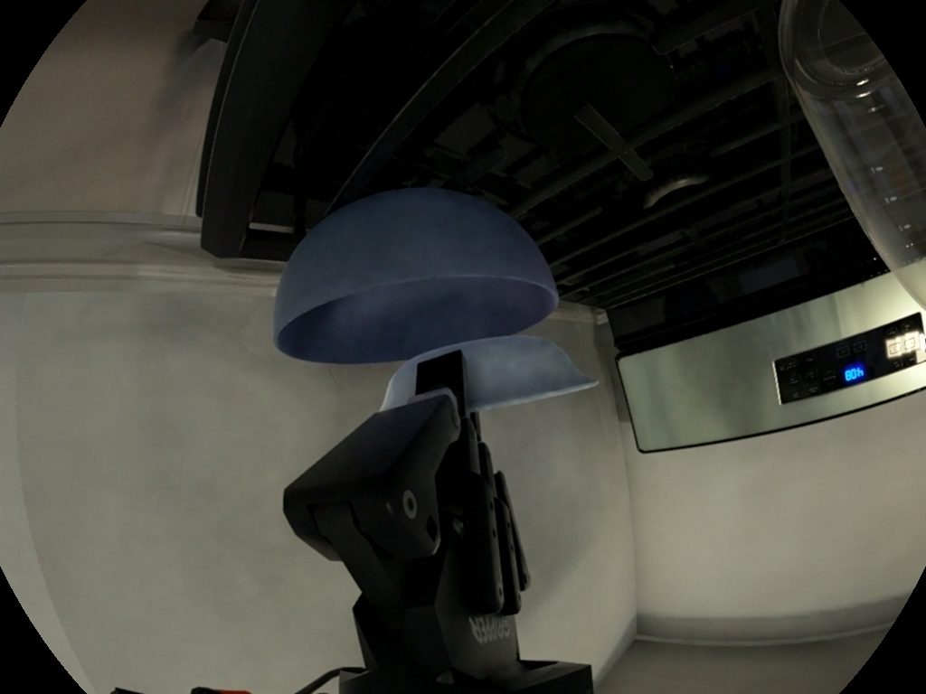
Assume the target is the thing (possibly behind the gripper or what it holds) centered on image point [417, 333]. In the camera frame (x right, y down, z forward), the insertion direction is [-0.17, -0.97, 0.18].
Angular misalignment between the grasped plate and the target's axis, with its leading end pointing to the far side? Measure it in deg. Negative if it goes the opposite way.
-2

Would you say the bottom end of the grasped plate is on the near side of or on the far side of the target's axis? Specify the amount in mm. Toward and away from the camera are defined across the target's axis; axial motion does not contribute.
Unclear from this view: somewhere between 3 mm to the far side and 14 mm to the far side. I'd look again from closer, or from another side.

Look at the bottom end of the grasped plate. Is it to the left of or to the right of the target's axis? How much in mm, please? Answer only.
right, 31 mm

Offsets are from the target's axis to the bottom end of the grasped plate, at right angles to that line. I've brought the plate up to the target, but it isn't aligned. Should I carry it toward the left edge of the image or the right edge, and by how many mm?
The left edge, 31 mm

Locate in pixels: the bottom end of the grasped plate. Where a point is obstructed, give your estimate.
(473, 349)

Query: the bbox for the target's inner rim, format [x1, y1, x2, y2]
[276, 277, 555, 362]

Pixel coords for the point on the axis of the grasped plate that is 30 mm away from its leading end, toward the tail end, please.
(482, 398)

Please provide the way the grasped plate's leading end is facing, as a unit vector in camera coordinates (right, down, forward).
[-0.17, -0.97, 0.15]

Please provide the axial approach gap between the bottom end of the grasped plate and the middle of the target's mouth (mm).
14 mm

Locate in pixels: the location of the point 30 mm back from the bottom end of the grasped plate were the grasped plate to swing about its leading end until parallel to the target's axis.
(481, 398)

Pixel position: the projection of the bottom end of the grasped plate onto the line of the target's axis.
(421, 356)

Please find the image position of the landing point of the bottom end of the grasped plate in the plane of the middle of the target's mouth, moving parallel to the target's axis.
(469, 326)
